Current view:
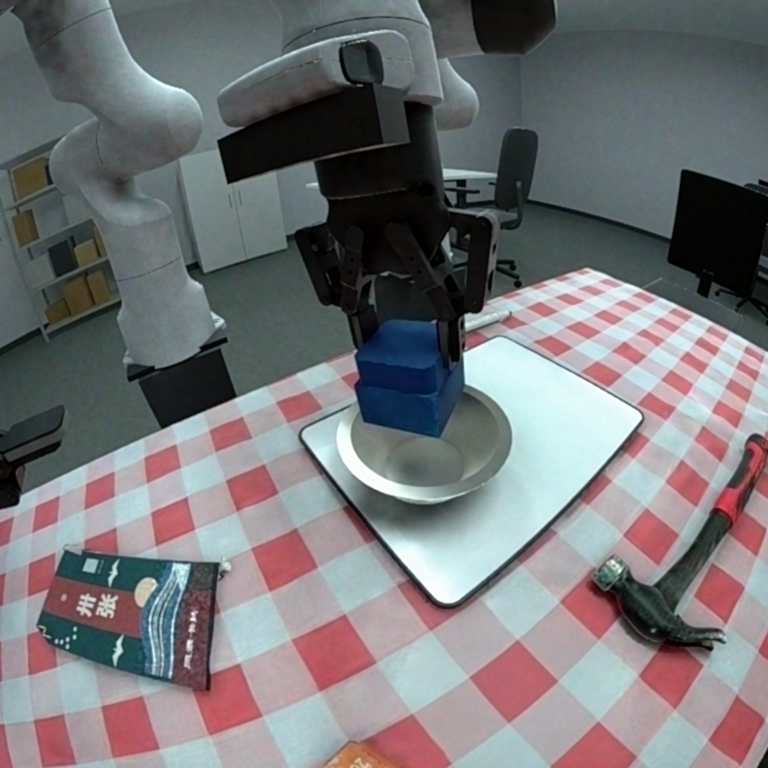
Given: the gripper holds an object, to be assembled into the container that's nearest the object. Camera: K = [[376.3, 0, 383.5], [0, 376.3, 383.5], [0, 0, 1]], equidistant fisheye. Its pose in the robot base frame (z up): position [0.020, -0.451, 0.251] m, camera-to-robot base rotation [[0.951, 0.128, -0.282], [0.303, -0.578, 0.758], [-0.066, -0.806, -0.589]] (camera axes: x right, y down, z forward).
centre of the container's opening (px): (424,428)
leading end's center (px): (415,404)
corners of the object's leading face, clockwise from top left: (396,376), (465,386), (439,439), (362,423)
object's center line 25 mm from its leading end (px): (412,379)
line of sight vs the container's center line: 47°
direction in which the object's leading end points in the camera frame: [0.17, 0.80, 0.58]
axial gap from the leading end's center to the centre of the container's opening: 9.1 mm
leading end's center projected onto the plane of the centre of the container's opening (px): (416,413)
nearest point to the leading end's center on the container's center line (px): (424,419)

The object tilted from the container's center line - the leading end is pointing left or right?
right

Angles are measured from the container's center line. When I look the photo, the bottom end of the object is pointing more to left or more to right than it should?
right

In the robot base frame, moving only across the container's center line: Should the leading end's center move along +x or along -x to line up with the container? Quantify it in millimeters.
10.9 mm +x

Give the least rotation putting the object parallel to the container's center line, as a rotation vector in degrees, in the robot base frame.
[-2, 5, 0]

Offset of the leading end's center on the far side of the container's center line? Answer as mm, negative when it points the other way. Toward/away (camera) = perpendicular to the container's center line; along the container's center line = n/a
+18.0

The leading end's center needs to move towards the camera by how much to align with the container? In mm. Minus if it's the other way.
+18.0

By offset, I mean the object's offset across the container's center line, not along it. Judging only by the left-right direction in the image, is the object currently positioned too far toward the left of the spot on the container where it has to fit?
Yes

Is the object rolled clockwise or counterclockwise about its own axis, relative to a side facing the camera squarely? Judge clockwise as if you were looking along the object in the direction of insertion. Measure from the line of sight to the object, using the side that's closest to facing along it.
clockwise

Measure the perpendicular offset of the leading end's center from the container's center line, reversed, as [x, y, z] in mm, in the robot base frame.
[10.9, -15.9, 0.0]

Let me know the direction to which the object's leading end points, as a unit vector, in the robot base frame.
[0.10, 0.03, -0.99]
